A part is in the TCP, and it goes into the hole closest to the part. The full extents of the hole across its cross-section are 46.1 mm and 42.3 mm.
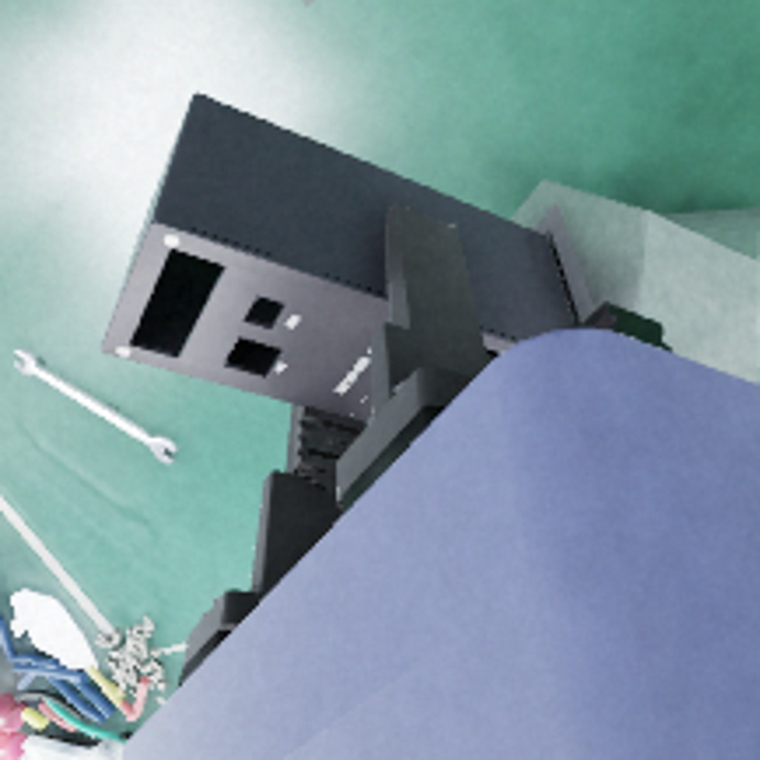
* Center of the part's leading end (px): [521, 344]
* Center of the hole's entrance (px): [519, 340]
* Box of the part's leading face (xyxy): [470, 237, 591, 457]
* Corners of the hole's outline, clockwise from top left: [549, 227], [594, 362], [487, 459], [465, 324]
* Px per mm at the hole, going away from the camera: 2.1
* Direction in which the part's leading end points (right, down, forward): [0.88, 0.32, 0.35]
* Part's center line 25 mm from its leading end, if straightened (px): [438, 316]
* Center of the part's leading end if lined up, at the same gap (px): [518, 339]
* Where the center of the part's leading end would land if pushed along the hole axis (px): [523, 345]

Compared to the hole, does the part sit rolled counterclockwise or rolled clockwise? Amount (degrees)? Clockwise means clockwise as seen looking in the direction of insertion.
1.2° clockwise
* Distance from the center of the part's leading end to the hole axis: 3 mm
